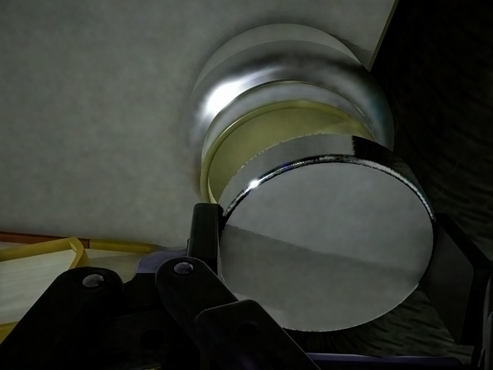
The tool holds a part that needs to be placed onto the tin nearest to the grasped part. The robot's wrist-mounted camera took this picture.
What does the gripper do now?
Shift the part 6.0 mm left and 4.0 mm toward the camera. Then slide it straight on.
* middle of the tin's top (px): (292, 187)
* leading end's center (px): (319, 226)
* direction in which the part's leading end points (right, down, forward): [-0.02, -0.53, 0.85]
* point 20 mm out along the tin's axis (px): (298, 223)
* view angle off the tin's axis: 33°
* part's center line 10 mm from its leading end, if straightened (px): (323, 247)
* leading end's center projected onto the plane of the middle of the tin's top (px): (312, 193)
